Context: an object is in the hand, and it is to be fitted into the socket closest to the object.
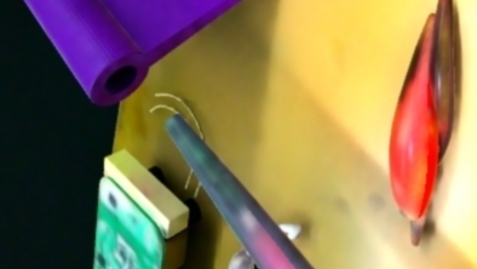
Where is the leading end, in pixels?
(171, 120)

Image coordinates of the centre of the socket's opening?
(120, 80)

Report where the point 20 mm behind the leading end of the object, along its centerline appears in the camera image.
(219, 182)

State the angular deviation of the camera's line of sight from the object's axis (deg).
71

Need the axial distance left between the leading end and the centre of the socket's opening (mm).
20.6

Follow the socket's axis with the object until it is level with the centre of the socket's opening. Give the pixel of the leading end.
(131, 68)

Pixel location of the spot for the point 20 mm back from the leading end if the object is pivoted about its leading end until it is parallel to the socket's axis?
(218, 180)

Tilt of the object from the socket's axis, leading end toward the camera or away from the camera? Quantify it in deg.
7° toward

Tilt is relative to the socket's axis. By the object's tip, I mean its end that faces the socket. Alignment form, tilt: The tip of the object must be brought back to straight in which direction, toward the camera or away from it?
The tip must be brought back 7° away from the camera.

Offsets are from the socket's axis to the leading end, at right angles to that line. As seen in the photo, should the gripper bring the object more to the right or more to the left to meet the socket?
It should bring it more to the left.

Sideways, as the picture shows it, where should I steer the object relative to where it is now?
Further left

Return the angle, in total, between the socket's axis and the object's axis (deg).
7
